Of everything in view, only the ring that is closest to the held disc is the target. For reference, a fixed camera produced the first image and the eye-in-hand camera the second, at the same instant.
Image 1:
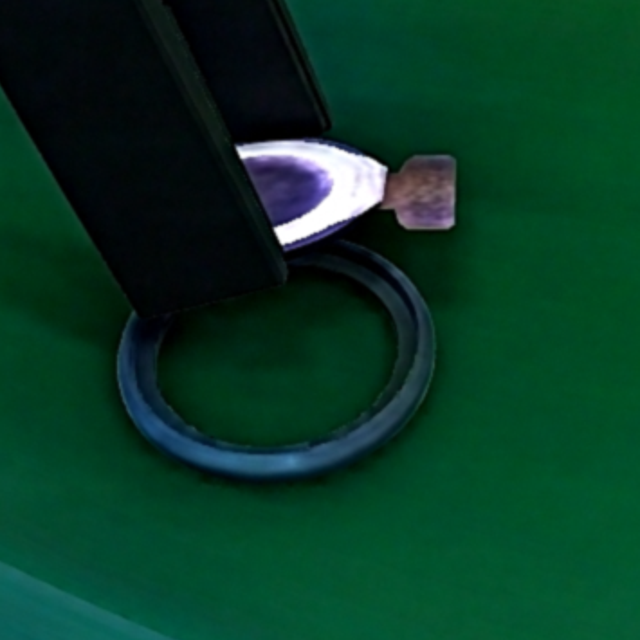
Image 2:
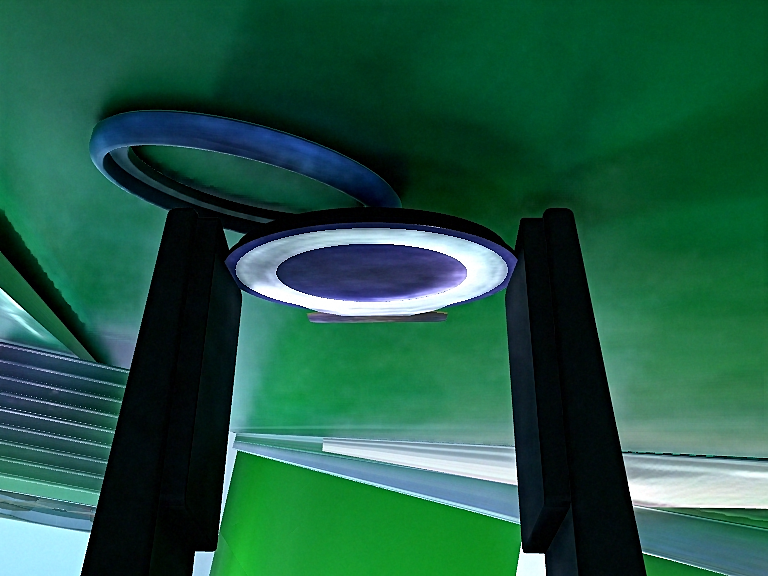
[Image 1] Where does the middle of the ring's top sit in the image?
[273, 334]
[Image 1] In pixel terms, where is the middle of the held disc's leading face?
[291, 204]
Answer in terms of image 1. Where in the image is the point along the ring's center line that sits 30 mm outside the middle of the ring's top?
[250, 182]
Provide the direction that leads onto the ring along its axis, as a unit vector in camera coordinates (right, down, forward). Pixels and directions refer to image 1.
[0.15, 0.79, 0.59]
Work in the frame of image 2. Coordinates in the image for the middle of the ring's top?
[244, 201]
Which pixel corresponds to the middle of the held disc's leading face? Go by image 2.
[373, 271]
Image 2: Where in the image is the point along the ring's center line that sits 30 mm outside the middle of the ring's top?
[200, 386]
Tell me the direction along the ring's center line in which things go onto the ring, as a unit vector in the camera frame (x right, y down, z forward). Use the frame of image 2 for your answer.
[0.19, -0.96, 0.20]
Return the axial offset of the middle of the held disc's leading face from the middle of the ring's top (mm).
7.4 mm
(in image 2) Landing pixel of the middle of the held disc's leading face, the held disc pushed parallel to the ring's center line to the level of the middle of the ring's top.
[382, 227]
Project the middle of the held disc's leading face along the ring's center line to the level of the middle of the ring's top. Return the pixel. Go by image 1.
[295, 237]
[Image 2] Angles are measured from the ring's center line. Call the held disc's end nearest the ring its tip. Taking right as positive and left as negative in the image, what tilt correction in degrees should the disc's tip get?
10°
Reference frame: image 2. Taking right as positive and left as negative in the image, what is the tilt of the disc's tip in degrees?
-10°
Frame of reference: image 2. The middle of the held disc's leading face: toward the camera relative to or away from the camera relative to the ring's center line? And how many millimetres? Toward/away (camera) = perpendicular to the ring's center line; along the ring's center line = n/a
toward, 3.3 mm
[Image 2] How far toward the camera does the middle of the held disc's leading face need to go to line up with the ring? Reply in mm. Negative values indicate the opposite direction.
-3.3
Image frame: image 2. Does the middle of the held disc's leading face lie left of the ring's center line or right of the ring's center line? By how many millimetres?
right, 22.2 mm
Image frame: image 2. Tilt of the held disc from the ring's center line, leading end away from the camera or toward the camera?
away
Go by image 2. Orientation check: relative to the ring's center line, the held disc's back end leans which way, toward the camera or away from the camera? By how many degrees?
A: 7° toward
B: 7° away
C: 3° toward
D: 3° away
A
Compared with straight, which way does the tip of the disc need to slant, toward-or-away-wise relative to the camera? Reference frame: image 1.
Away from the camera
